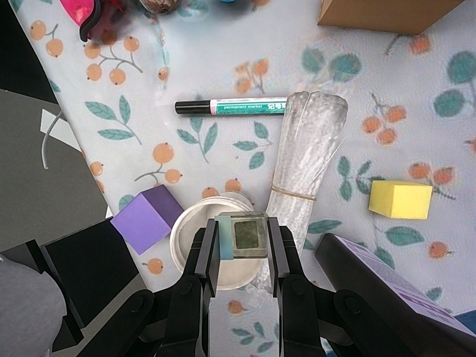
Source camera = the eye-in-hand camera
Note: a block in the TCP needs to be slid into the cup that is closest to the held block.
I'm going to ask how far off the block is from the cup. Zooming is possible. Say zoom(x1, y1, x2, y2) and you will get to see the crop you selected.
zoom(120, 50, 390, 320)
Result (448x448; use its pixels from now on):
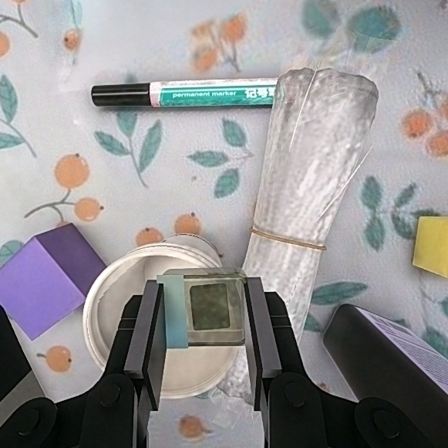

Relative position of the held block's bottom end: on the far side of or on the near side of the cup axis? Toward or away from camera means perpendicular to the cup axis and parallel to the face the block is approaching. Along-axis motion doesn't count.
near side

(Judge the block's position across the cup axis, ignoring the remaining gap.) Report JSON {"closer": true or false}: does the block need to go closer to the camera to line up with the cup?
{"closer": false}

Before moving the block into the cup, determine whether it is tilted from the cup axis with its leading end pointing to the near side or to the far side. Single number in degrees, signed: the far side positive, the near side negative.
5

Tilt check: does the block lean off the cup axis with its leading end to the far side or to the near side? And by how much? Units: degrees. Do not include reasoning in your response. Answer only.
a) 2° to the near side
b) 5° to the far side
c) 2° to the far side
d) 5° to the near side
b

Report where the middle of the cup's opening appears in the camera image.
(161, 328)

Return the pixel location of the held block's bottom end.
(205, 299)

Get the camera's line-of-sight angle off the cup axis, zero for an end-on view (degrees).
30

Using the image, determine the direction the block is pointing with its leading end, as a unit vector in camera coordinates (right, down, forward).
[0.07, -0.03, 1.00]

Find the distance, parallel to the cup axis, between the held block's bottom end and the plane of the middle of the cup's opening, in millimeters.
13 mm

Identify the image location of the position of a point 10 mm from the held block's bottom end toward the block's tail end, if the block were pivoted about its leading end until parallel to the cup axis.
(204, 309)

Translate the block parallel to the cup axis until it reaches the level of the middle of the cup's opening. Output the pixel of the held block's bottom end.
(206, 288)
